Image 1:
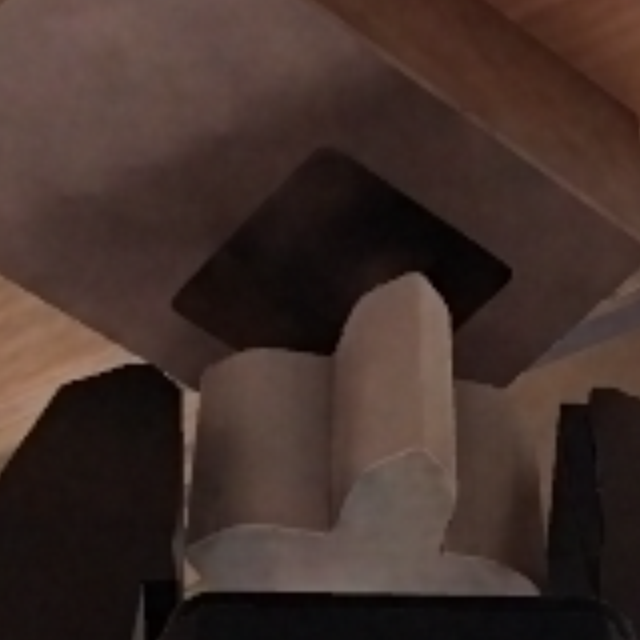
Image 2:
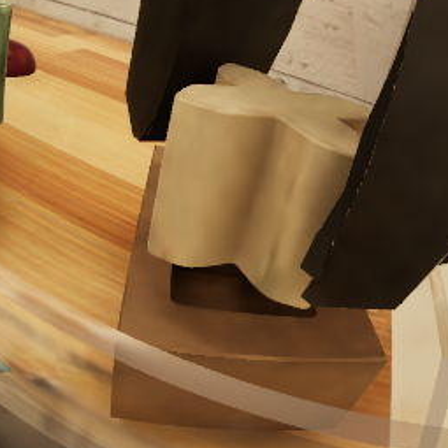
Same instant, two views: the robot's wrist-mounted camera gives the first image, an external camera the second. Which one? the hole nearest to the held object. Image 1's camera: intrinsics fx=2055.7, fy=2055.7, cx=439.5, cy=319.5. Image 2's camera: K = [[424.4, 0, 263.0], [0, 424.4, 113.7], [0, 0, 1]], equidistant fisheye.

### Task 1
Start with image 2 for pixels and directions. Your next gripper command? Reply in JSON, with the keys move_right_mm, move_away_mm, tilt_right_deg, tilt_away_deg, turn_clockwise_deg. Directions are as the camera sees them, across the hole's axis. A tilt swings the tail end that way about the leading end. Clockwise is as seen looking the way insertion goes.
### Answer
{"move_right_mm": 0.7, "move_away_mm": 6.4, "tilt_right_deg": 0, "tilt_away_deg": 0, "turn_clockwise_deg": -20}
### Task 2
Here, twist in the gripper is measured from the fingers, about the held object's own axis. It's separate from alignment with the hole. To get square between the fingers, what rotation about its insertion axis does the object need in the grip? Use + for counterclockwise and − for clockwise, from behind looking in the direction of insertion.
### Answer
-33°
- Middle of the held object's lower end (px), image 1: [370, 401]
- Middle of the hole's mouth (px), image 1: [340, 289]
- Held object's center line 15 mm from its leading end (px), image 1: [369, 508]
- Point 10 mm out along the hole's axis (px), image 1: [339, 352]
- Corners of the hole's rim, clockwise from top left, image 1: [324, 139], [519, 272], [355, 423], [163, 305]
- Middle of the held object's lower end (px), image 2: [244, 239]
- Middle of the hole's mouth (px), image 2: [240, 265]
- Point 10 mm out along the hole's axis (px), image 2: [254, 223]
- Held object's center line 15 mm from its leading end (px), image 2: [269, 160]
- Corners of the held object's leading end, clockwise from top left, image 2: [198, 182], [323, 226], [309, 313], [142, 252]
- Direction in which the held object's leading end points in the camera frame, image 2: [-0.26, 0.91, 0.33]
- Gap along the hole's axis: 10.6 mm
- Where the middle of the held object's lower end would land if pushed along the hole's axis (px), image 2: [229, 284]
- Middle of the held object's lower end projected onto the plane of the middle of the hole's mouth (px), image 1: [370, 333]
